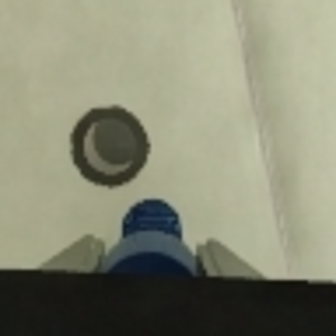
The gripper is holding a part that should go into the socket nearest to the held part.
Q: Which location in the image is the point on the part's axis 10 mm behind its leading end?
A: (150, 254)
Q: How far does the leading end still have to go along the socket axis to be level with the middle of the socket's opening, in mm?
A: Unclear from nearly end-on: probably 17 to 40 mm. A look from the side would settle it.
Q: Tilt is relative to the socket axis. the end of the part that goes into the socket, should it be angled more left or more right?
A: right
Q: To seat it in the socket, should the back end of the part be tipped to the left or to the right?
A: left
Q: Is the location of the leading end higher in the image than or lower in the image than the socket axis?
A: lower
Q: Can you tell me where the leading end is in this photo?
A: (151, 228)
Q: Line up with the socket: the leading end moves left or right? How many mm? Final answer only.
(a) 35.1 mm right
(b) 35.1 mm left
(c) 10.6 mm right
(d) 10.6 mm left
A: d
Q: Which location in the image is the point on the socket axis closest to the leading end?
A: (77, 177)
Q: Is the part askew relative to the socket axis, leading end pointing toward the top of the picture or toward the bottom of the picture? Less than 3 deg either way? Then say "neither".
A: up
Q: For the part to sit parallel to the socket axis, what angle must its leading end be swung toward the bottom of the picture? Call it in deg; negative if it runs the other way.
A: 7
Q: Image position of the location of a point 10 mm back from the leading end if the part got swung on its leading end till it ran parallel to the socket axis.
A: (142, 244)
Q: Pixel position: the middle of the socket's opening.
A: (109, 146)
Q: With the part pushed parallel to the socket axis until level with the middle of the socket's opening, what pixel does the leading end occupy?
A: (173, 189)
